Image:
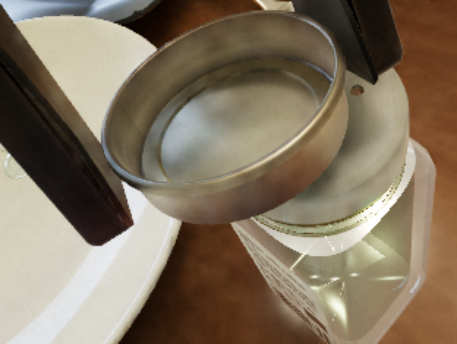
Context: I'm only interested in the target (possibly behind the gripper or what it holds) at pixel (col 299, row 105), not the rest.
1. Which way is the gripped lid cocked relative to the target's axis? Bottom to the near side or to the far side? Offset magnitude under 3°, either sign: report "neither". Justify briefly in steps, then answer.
If it were straight, the gripped lid would be seen about 38° from end-on
It's seen about 49° from end-on
Its tail end leans 49 - 38 = 11° to the far side, so its bottom points to the near side
Final answer: near side
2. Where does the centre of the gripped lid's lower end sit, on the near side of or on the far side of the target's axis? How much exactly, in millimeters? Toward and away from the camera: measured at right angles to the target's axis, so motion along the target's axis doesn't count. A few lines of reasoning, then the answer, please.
Bottom at (237, 130), target at (299, 105)
Gap along the axis ≈ 5.8 mm
Pushed straight on, it lands at (245, 147)
Its miss has a component of 21.9 px to the near side
Scale that way ≈ 4.11 px/mm
Offset = 21.9 / 4.11 = 5.3 mm
Final answer: near side, 5.3 mm
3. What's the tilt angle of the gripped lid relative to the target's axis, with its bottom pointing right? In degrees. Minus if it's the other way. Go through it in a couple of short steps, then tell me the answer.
Bottom at (237, 130)
10 mm back along its center line: (217, 91)
If it were straight, that would be at (222, 97)
The difference has a component of 3.3 px left
At about 5.86 px/mm, that's 3.3 / 5.86 = 0.6 mm
Its tail end leans asin(0.6 / 10) = 3° that way, so its bottom points right
Final answer: 3
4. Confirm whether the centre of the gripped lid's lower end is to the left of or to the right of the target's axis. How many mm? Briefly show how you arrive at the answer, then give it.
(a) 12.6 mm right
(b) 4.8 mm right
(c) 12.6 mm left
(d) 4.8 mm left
Bottom at (237, 130), target at (299, 105)
Gap along the axis ≈ 5.8 mm
Pushed straight on, it lands at (245, 147)
Its miss has a component of 65.1 px left
Scale that way ≈ 5.15 px/mm
Offset = 65.1 / 5.15 = 12.6 mm
Final answer: c
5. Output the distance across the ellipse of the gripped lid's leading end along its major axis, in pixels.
224 px
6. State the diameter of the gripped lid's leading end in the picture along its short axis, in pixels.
149 px
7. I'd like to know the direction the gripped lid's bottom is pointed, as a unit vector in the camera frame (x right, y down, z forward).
[0.36, 0.71, 0.61]
